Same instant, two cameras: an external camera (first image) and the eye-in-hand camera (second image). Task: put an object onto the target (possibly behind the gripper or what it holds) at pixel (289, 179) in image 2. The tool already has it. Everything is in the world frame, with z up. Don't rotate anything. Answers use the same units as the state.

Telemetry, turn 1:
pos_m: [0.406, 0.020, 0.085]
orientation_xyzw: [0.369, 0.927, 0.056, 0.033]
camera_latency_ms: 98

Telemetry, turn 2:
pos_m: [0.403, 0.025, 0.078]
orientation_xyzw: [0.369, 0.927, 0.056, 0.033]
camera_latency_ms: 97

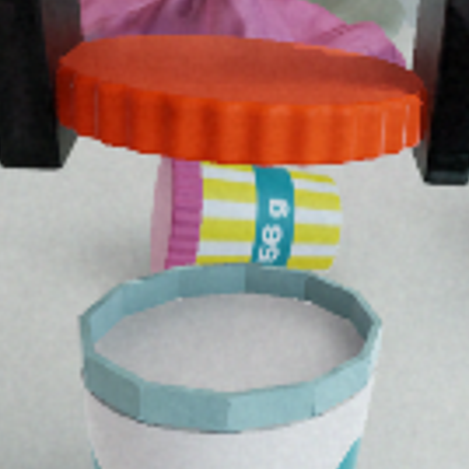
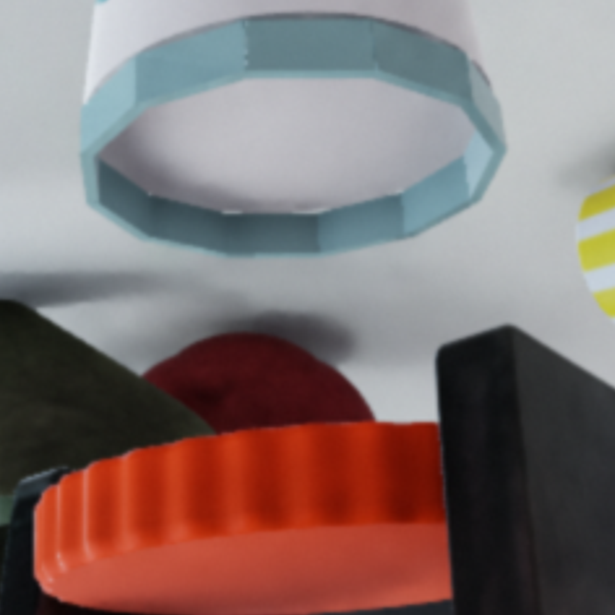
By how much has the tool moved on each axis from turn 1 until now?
[-0.003, 0.005, -0.007]
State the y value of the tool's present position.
0.025
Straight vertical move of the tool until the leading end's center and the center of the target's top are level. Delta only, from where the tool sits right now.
[0.000, 0.000, -0.033]
